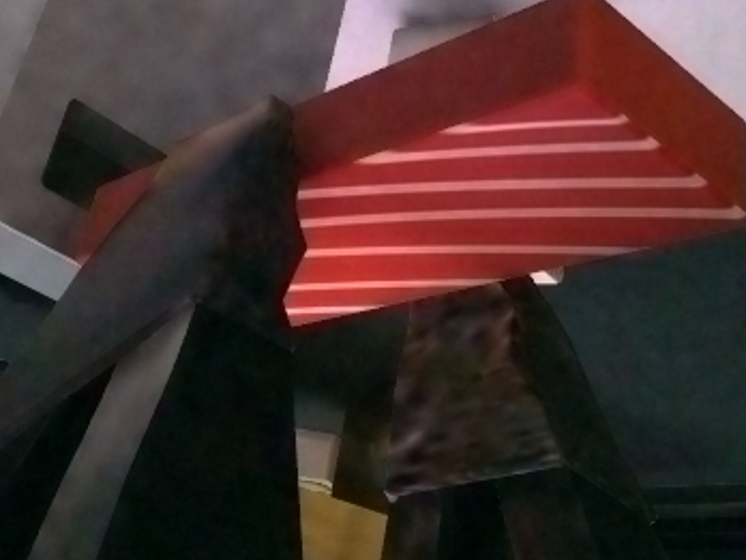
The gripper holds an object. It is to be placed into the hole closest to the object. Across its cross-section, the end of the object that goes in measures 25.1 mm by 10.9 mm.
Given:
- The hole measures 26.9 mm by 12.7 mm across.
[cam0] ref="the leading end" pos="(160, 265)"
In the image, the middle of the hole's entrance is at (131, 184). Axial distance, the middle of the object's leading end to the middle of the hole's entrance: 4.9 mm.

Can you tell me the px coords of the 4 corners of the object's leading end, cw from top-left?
(95, 184), (240, 267), (223, 344), (69, 263)
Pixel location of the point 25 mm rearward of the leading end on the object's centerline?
(287, 226)
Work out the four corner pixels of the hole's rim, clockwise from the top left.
(71, 95), (213, 184), (189, 268), (38, 184)
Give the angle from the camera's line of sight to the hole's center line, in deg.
39
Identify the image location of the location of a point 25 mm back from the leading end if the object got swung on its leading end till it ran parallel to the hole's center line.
(298, 254)
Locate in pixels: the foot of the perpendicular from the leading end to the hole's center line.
(154, 180)
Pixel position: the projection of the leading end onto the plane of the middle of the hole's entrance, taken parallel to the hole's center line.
(136, 267)
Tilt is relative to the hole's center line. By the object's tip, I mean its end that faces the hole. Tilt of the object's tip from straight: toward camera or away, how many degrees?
Away, 2°
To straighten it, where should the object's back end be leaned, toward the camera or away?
It should be leaned away from the camera.
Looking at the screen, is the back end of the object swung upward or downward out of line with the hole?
upward
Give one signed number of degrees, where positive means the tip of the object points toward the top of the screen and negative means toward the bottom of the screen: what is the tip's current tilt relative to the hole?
-8
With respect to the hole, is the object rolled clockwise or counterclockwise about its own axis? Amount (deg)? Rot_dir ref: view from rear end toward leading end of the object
2° clockwise
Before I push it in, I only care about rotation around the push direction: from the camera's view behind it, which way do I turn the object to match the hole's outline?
Counterclockwise
